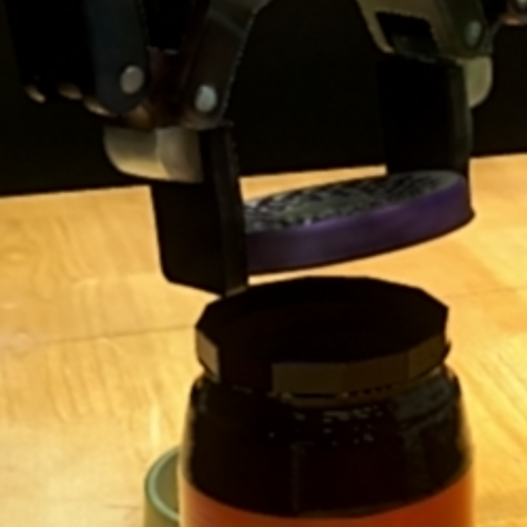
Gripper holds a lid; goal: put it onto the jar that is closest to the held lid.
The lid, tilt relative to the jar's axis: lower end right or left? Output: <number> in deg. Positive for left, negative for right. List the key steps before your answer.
Lower end at (329, 241)
10 mm back along its center line: (321, 198)
If it were straight, that would be at (328, 198)
The difference has a component of 6.8 px left
At about 4.51 px/mm, that's 6.8 / 4.51 = 1.5 mm
Its upper end leans asin(1.5 / 10) = 9° that way, so its lower end points right
So: -9
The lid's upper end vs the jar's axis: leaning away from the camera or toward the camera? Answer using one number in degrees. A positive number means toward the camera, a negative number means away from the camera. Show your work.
Lower end at (329, 241)
10 mm back along its center line: (321, 198)
If it were straight, that would be at (328, 198)
The difference has a component of 2.1 px away from the camera
At about 1.3 px/mm, that's 2.1 / 1.3 = 1.6 mm
Its upper end leans asin(1.6 / 10) = 9° that way, so its lower end points toward the camera
So: -9
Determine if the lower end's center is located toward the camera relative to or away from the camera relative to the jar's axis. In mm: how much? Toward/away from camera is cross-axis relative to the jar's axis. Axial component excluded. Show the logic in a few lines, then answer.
Lower end at (329, 241), jar at (323, 316)
Gap along the axis ≈ 22.1 mm
Pushed straight on, it lands at (332, 333)
Its miss has a component of 17.9 px toward the camera
Scale that way ≈ 1.54 px/mm
Offset = 17.9 / 1.54 = 11.6 mm
So: toward, 11.6 mm
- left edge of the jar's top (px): (193, 320)
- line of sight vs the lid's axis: 81 deg
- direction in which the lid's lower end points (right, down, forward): [0.17, 0.97, 0.18]
